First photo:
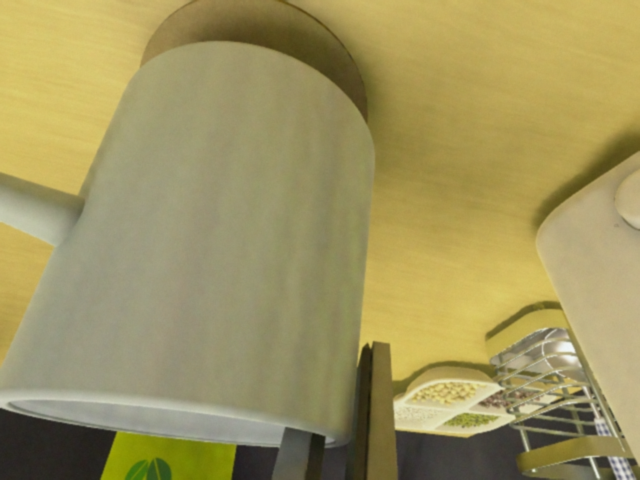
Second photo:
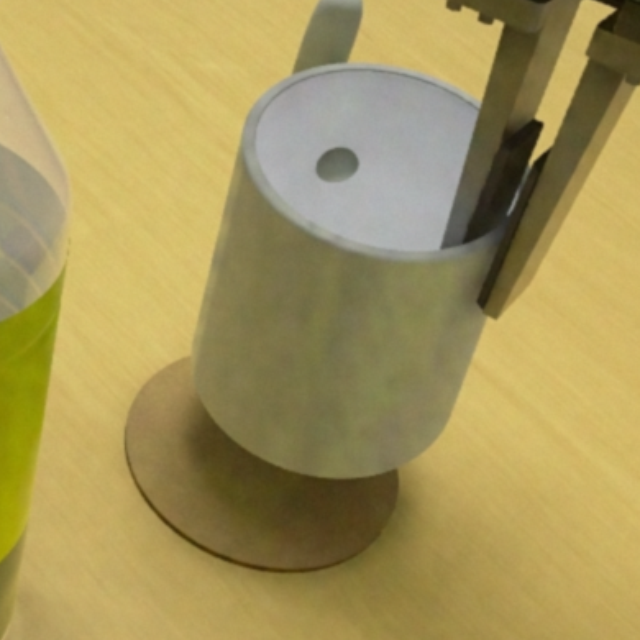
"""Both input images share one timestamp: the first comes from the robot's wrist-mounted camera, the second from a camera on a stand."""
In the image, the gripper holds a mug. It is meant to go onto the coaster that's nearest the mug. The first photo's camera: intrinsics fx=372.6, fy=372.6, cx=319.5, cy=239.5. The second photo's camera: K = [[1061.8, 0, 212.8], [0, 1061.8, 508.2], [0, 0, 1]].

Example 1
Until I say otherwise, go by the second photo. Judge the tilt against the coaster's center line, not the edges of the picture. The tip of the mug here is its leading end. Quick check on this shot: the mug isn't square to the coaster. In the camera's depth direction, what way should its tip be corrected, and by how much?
Toward the camera, 7°
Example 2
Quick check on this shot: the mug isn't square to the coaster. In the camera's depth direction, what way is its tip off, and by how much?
Away from the camera, 7°
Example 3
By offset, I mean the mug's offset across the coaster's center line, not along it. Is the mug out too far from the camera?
Yes
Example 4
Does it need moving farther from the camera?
No.
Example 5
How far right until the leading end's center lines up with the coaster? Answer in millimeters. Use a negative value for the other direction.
-8
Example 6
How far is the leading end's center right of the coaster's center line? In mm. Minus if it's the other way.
8
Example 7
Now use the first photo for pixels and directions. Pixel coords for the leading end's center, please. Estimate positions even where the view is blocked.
(252, 158)
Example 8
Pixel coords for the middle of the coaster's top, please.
(255, 122)
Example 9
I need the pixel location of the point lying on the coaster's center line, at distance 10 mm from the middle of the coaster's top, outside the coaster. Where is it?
(252, 135)
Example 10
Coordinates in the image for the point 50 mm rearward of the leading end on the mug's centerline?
(222, 281)
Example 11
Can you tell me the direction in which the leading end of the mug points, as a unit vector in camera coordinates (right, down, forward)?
[0.08, -0.84, 0.54]
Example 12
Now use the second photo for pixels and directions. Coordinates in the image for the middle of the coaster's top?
(265, 450)
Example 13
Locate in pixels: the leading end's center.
(322, 370)
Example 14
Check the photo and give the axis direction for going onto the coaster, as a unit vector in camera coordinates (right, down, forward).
[-0.22, 0.59, 0.78]
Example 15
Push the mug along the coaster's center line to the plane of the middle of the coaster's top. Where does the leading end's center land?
(290, 444)
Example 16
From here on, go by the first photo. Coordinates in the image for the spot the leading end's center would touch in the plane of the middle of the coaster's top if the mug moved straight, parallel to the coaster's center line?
(265, 103)
